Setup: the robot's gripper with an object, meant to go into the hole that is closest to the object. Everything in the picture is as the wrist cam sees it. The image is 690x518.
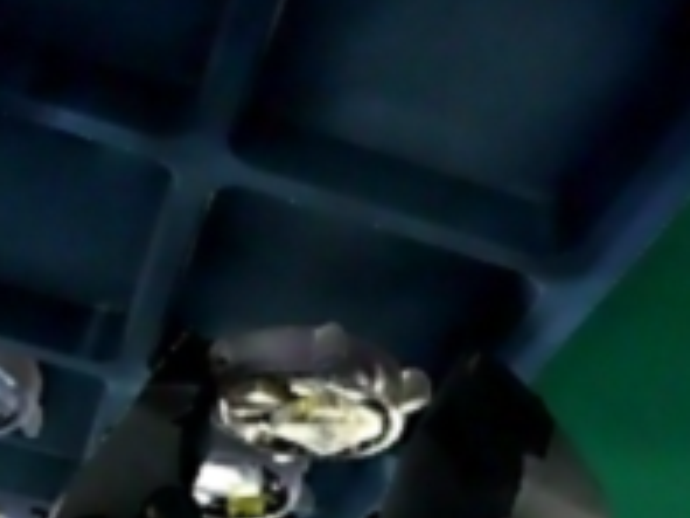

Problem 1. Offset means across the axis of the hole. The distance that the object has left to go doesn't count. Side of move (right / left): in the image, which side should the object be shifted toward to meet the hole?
Right
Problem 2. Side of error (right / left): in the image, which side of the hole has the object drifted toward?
Left
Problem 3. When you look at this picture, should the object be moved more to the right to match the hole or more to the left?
right
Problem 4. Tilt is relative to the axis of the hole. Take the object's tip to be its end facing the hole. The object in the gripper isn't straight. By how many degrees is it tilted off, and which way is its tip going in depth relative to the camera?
7.2°, tip toward the camera
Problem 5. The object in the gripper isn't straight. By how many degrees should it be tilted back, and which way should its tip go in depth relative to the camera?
7.2°, tip away from the camera
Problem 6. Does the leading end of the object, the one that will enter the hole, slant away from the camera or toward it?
toward
